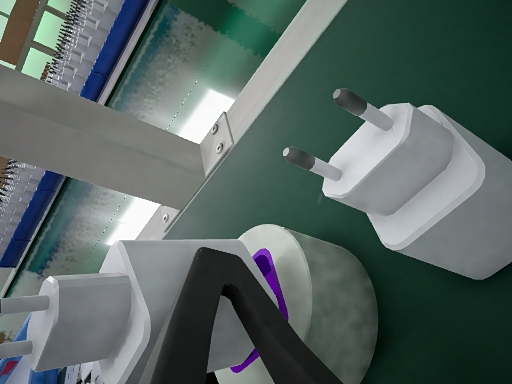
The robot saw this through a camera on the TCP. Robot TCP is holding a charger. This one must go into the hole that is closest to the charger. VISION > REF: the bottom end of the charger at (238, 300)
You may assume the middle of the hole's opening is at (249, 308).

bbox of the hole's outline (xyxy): [219, 248, 287, 371]
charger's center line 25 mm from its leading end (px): (173, 308)
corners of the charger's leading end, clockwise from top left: (238, 232), (286, 310), (237, 371), (200, 293)
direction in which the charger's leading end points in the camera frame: [0.76, 0.07, 0.65]
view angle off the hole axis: 55°
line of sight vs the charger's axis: 52°
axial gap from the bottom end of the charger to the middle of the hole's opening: 18.5 mm
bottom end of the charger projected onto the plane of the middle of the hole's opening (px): (279, 309)

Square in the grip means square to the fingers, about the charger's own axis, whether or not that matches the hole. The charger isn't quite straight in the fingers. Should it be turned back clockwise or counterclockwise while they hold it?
It should be turned back clockwise, 6 degrees.

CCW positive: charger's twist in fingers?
+6°

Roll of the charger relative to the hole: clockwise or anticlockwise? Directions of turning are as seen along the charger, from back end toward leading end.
anticlockwise

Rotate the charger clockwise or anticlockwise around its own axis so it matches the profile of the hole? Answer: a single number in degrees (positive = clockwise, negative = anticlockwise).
7

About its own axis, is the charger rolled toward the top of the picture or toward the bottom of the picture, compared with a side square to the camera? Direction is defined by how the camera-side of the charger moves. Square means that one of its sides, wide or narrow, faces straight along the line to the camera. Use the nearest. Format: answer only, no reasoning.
up

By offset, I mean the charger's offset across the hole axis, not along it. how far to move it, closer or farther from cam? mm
farther, 18.6 mm

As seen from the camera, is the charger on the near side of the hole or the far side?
near

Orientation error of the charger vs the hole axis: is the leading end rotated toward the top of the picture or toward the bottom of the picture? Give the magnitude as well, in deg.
14° up

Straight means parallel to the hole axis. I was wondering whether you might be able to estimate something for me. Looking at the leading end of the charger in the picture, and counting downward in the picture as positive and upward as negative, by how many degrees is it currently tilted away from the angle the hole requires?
-14°

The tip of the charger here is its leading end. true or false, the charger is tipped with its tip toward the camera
false

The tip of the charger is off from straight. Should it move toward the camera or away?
toward
